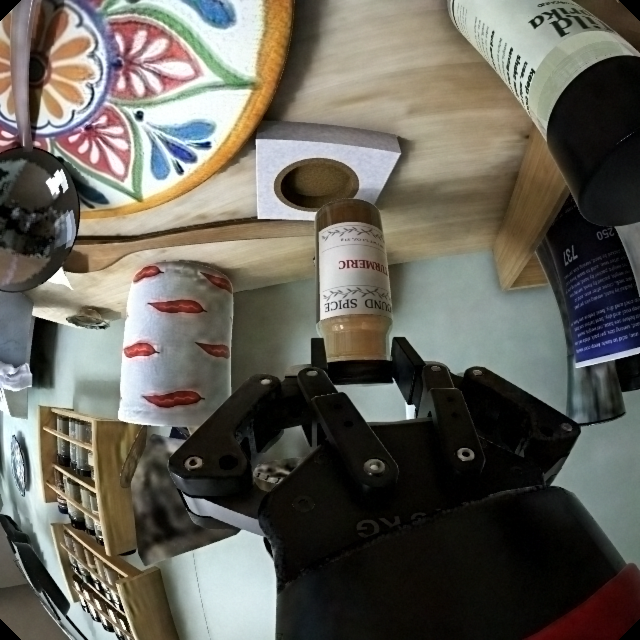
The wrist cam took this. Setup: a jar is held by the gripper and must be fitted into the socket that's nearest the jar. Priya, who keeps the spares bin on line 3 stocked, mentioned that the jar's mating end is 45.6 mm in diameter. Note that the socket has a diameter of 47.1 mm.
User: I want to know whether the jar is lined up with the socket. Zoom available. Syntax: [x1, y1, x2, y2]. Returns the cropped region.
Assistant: [140, 130, 490, 480]
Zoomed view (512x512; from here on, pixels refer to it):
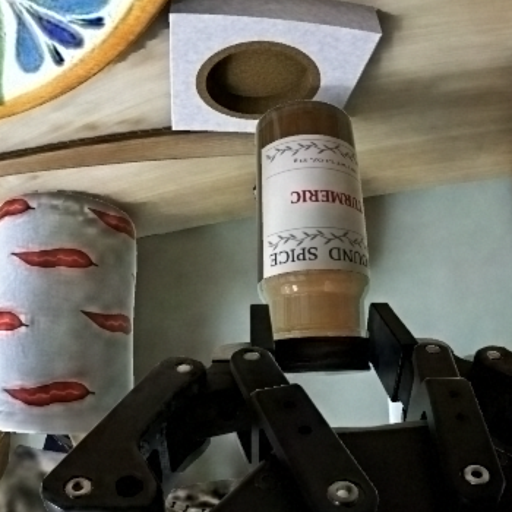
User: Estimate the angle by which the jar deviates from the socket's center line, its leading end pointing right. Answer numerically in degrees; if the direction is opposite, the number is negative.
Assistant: 1
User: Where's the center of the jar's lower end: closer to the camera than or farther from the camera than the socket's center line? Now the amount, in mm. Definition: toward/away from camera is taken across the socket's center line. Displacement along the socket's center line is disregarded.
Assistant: 18.6 mm farther
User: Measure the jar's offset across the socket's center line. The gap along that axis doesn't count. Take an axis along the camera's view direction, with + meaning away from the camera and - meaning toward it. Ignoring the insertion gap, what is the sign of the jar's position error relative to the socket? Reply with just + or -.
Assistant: +
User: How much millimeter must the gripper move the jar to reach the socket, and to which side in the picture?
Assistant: 19.3 mm to the left
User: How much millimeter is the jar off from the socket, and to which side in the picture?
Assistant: 19.3 mm to the right
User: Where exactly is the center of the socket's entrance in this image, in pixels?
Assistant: (258, 84)
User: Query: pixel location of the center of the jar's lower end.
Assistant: (304, 126)
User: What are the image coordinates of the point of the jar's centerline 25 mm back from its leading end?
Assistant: (307, 172)
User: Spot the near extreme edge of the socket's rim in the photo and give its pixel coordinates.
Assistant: (253, 48)
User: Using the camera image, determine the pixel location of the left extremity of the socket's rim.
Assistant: (206, 89)
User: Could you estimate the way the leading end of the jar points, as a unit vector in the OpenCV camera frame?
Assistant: [-0.02, -0.97, 0.26]
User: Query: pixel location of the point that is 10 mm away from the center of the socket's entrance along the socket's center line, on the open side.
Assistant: (259, 101)
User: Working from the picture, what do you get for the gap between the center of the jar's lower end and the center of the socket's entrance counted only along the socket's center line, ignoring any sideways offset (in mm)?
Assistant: 12.5
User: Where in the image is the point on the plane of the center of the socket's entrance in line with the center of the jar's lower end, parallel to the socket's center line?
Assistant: (301, 105)
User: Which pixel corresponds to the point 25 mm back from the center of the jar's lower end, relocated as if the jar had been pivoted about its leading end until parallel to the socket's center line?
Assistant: (308, 172)
